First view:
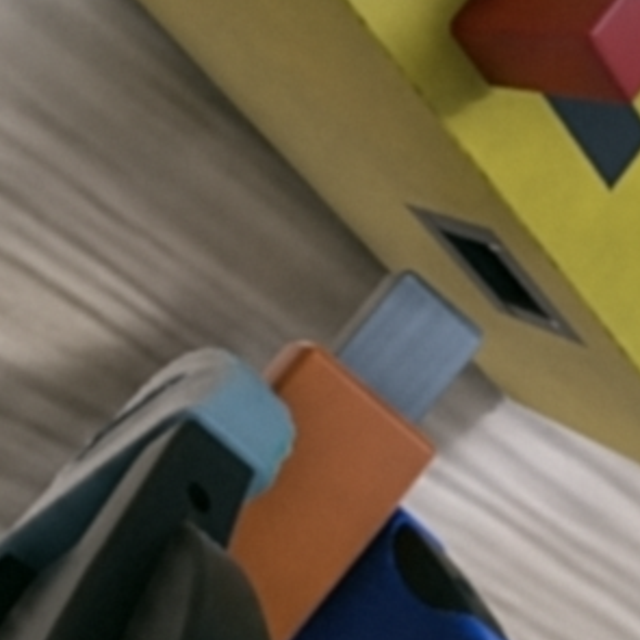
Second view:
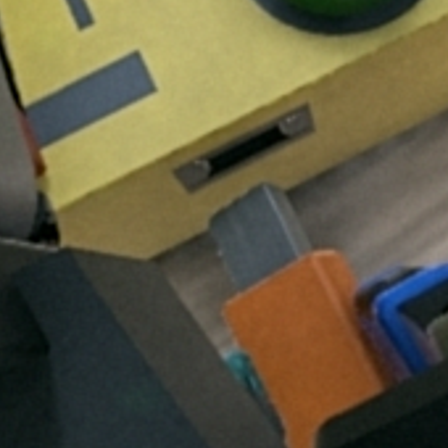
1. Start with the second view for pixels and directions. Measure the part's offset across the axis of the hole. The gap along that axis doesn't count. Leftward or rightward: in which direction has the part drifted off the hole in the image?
Leftward

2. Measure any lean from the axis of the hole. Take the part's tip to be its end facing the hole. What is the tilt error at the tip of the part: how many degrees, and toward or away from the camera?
2° toward the camera

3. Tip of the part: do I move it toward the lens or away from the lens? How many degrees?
Away from the lens, 2°
